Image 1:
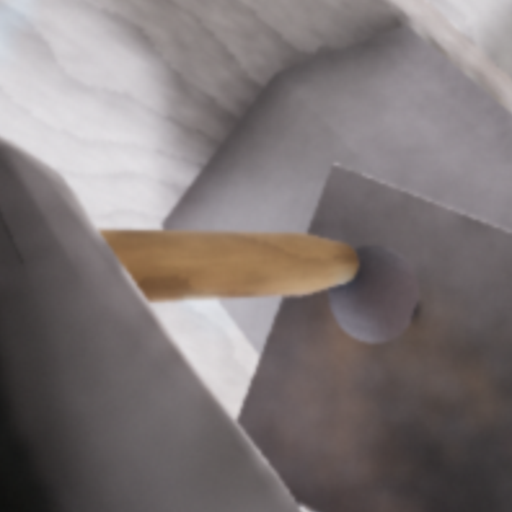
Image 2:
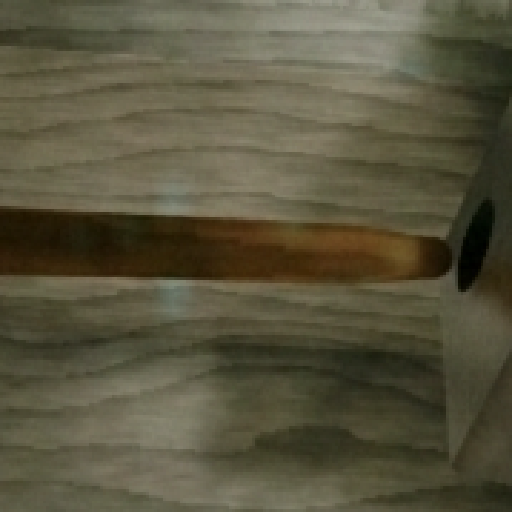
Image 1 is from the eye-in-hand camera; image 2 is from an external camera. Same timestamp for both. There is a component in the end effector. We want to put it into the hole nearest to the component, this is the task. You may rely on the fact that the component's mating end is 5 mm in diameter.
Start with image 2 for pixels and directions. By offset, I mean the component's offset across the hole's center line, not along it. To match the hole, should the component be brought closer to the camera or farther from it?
Closer
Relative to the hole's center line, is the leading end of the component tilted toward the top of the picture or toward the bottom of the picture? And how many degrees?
up, 13°
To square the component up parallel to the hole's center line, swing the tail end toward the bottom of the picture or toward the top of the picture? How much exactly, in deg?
up, 13°
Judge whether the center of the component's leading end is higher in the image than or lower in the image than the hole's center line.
lower
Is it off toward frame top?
No
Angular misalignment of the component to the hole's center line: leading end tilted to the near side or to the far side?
far side
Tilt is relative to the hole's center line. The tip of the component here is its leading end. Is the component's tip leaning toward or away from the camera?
It's leaning away from the camera.
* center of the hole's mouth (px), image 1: (373, 293)
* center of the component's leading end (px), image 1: (347, 262)
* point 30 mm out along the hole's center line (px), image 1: (264, 245)
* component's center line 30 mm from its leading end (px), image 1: (150, 265)
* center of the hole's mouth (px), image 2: (475, 244)
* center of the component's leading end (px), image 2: (452, 259)
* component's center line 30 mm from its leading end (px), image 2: (69, 243)
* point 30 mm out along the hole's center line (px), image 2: (103, 132)
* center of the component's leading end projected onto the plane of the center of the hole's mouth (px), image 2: (461, 261)
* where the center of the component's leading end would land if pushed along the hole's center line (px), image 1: (349, 264)
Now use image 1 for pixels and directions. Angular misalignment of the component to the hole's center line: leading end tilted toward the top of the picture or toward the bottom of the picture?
up
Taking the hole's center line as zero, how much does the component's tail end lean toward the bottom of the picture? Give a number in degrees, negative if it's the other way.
12
